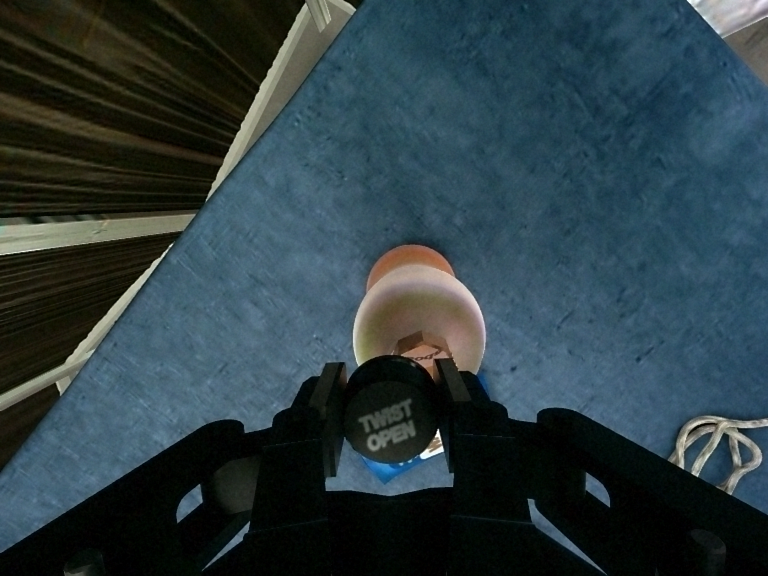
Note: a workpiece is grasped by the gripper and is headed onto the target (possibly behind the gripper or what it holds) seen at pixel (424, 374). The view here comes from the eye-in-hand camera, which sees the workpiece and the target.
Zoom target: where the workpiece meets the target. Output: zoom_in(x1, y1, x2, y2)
zoom_in(250, 240, 500, 490)
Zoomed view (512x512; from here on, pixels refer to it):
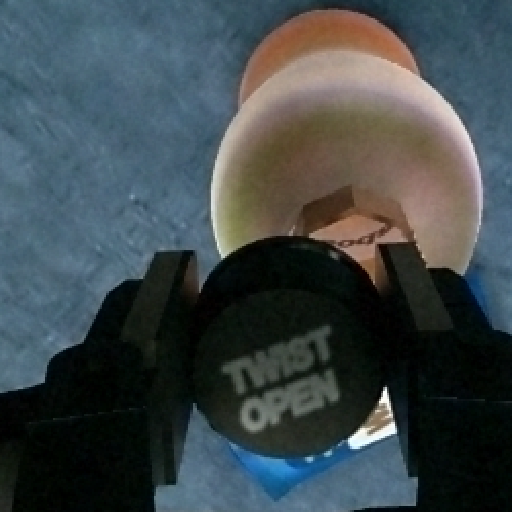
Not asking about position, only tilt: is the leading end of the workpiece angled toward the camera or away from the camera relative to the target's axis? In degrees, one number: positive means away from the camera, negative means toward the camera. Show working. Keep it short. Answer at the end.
If it were straight, the workpiece would be seen about 26° from end-on
It's seen about 27° from end-on
Its rear end leans 27 - 26 = 1° away from the camera, so its leading end points toward the camera
Answer: -1
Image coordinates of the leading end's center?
[288, 323]
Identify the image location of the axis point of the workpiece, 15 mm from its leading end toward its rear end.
[289, 369]
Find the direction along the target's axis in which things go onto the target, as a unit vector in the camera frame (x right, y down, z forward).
[0.02, -0.20, 0.98]
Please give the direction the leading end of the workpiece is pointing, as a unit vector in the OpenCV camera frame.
[0.01, -0.22, 0.97]
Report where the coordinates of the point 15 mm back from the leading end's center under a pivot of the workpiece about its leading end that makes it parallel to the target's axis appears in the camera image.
[288, 367]
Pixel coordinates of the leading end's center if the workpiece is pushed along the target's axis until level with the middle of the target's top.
[288, 287]
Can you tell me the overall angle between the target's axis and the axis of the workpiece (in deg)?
1°
